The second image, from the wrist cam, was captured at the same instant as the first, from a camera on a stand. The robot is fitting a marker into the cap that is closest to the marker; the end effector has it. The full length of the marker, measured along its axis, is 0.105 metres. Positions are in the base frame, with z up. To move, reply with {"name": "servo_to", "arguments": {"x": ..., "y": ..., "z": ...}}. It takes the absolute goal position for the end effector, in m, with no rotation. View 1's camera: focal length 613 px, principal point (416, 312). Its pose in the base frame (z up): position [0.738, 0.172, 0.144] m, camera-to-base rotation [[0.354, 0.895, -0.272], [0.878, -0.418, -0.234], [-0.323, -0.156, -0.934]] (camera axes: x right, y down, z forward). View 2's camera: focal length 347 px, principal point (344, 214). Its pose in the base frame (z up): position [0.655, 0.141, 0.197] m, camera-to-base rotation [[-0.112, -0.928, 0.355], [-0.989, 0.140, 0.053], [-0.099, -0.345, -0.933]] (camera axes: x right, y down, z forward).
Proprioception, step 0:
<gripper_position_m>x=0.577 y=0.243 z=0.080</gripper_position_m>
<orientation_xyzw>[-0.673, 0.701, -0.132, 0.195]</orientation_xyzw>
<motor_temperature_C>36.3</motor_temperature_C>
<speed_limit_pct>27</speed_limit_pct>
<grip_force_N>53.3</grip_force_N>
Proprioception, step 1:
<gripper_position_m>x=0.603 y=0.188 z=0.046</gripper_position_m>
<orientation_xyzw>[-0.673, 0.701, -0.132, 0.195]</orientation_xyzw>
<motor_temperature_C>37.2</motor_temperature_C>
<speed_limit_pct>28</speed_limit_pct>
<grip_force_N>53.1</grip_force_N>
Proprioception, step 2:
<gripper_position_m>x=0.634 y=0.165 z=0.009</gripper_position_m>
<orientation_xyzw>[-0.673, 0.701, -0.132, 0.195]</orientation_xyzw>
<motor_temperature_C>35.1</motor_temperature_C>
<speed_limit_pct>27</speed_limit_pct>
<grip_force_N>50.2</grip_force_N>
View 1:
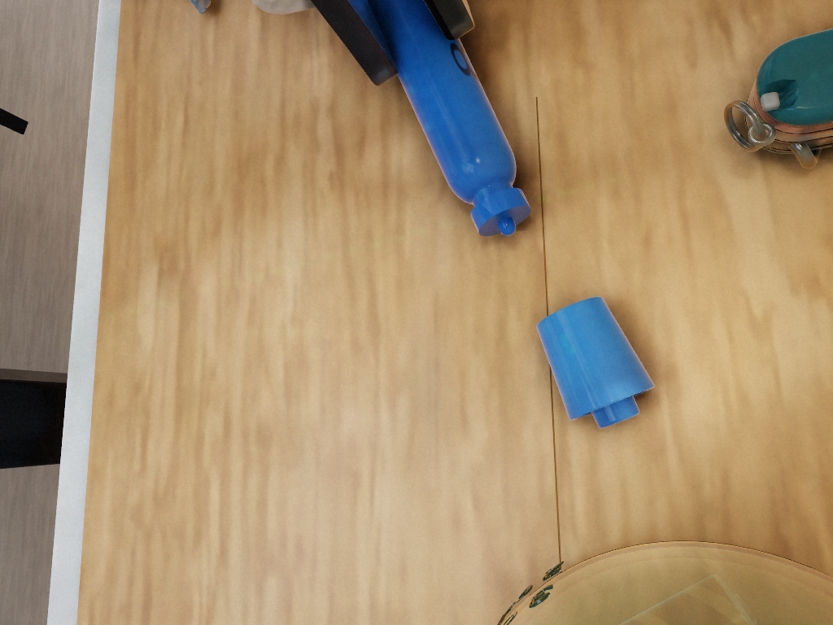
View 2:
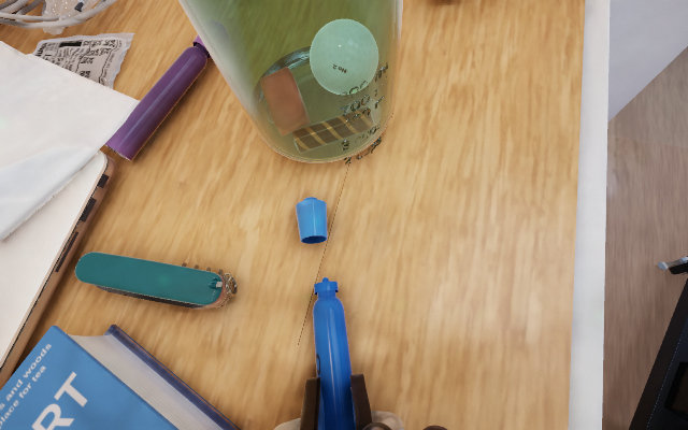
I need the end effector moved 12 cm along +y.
{"name": "servo_to", "arguments": {"x": 0.634, "y": 0.285, "z": 0.009}}

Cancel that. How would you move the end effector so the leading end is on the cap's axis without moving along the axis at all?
{"name": "servo_to", "arguments": {"x": 0.634, "y": 0.169, "z": 0.009}}

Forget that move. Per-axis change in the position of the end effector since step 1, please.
x=0.031 y=-0.023 z=-0.037
